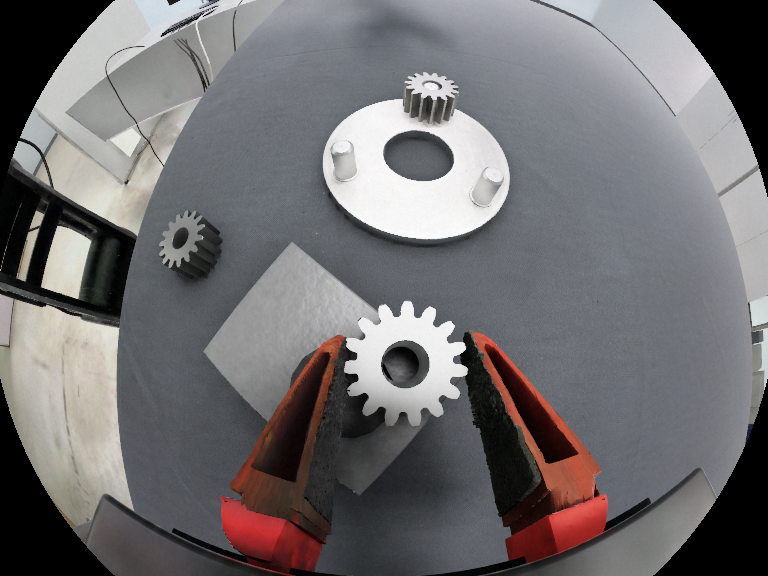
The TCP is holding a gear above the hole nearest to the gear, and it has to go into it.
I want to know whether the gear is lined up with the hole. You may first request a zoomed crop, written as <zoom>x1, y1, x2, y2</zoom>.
<zoom>230, 190, 560, 520</zoom>
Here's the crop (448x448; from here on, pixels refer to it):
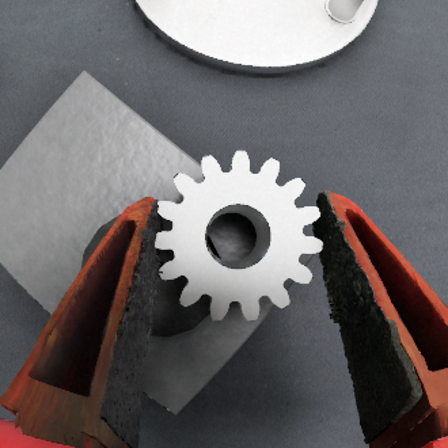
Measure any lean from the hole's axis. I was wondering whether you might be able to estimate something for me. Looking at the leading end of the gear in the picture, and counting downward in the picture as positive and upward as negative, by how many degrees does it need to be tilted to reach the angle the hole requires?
-2°
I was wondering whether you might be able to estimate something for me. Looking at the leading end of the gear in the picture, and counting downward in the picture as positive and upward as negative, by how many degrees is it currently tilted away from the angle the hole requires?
+2°
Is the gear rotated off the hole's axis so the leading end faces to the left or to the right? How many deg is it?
0 degrees
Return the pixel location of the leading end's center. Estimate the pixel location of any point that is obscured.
(231, 237)
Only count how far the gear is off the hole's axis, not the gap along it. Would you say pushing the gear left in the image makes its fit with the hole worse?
No
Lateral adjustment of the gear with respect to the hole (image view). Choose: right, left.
Left
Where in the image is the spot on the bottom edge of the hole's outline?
(151, 350)
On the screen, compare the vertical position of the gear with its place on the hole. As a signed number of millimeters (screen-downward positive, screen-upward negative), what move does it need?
+14.3 mm
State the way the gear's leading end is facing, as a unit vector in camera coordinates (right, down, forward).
[0.00, 0.28, 0.96]
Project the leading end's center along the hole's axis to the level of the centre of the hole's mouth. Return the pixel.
(231, 236)
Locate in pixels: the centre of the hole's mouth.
(150, 281)
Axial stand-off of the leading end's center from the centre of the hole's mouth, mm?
Hard to tell when looking along the axis: about 0 to 7 mm. A look from the side would help.
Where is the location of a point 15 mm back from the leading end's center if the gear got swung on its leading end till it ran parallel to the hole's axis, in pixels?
(235, 238)
